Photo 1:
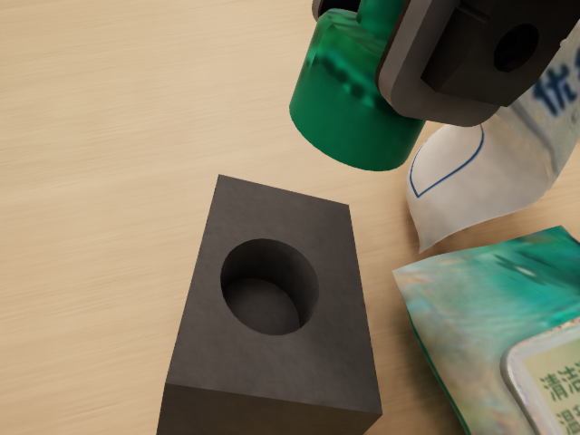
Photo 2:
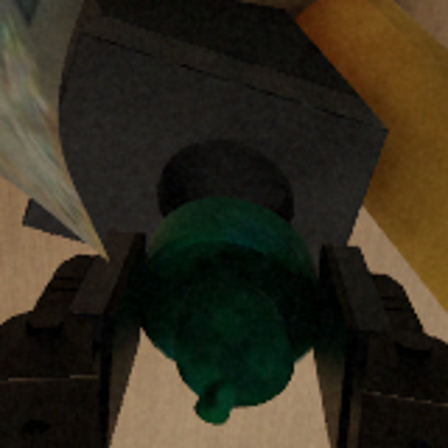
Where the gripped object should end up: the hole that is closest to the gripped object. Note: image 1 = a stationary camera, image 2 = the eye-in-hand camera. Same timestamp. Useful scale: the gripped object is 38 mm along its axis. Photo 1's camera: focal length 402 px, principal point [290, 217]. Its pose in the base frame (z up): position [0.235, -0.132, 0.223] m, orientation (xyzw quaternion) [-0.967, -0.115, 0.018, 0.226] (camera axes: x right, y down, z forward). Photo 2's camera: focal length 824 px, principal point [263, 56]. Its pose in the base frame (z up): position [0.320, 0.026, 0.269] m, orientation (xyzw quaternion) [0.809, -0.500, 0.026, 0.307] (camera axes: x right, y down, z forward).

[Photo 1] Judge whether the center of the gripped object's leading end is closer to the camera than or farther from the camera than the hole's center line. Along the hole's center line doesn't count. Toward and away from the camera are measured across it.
farther
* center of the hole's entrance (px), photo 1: [271, 281]
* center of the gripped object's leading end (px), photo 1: [349, 126]
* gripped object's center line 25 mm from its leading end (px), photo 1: [397, 12]
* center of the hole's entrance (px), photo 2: [226, 198]
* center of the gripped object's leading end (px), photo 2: [231, 267]
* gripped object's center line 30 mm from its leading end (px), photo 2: [233, 339]
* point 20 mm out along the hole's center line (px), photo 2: [227, 223]
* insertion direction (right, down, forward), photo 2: [-0.05, -0.15, 0.99]
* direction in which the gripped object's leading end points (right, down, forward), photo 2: [-0.05, -0.15, 0.99]
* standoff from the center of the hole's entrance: 57 mm
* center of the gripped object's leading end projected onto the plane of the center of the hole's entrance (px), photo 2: [228, 184]
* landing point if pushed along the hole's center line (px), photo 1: [284, 282]
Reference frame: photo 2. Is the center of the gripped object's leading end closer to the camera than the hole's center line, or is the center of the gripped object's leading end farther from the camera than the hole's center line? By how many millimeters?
closer, 4 mm
